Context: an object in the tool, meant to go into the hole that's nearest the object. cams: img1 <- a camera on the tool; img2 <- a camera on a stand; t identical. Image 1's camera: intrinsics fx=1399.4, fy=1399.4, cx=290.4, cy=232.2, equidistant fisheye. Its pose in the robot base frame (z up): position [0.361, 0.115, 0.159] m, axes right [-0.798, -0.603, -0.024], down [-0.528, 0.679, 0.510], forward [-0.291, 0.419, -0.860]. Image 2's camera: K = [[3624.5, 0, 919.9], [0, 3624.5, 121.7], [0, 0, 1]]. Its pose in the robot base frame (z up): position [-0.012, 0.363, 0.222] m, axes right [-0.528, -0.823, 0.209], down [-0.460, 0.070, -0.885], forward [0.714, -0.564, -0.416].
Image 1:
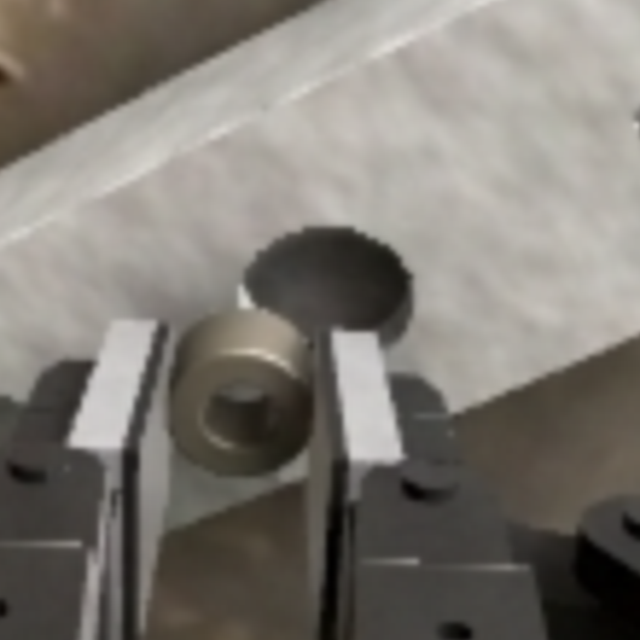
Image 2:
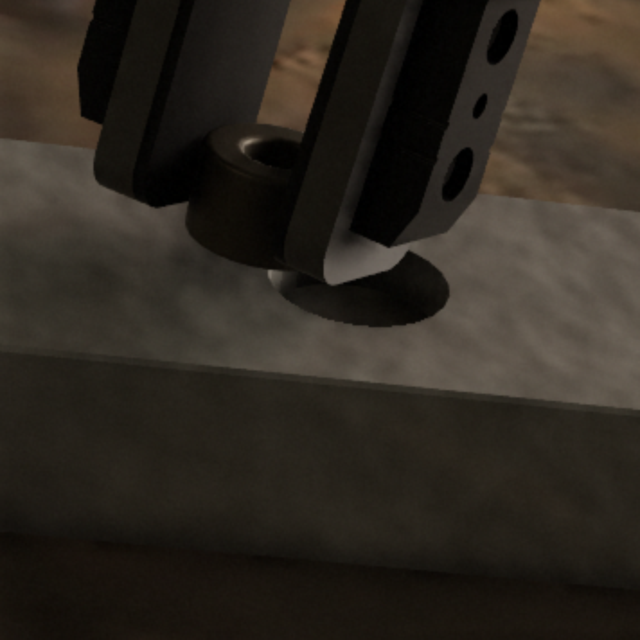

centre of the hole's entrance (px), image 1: [326, 301]
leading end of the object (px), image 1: [242, 369]
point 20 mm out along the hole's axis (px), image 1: [326, 406]
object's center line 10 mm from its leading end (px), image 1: [240, 414]
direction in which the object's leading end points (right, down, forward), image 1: [0.00, -0.41, 0.91]
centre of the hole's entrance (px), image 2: [359, 280]
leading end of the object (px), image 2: [259, 239]
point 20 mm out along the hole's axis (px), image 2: [385, 123]
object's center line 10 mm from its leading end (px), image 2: [278, 158]
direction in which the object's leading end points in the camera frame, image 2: [-0.27, 0.91, 0.32]
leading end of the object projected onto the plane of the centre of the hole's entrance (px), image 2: [254, 273]
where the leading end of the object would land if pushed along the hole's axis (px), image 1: [244, 347]
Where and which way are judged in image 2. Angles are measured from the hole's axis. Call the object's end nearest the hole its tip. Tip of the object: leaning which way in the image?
Left
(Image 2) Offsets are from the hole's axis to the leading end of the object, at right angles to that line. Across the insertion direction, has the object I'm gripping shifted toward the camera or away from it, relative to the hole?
It has shifted toward the camera.
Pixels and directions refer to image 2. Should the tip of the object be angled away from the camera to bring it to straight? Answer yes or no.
yes
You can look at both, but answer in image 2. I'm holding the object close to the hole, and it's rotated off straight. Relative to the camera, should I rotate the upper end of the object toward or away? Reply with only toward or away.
toward
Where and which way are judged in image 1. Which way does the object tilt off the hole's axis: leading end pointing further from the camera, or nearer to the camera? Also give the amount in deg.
further, 6°
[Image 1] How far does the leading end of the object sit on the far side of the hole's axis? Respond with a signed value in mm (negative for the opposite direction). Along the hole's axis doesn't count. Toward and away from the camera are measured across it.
+7.1
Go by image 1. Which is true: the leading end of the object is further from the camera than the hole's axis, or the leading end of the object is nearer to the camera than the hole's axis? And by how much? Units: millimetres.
further, 7.1 mm
